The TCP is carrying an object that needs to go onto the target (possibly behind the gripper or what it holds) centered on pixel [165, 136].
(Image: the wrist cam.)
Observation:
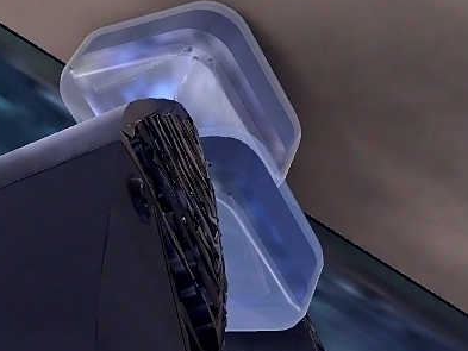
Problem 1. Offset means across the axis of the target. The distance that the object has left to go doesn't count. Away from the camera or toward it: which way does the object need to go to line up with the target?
toward
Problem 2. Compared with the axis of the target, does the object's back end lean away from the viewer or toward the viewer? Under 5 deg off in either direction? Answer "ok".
ok
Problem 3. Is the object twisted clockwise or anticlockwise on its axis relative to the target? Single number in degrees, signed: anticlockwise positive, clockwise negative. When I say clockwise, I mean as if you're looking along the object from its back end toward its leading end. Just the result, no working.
-1
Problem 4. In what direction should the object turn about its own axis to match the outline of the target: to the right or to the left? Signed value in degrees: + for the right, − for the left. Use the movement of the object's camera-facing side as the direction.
-1
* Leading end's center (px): [209, 204]
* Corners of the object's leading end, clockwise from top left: [83, 141], [253, 114], [338, 268], [173, 276]
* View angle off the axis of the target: 48 deg
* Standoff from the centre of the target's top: 5.9 mm
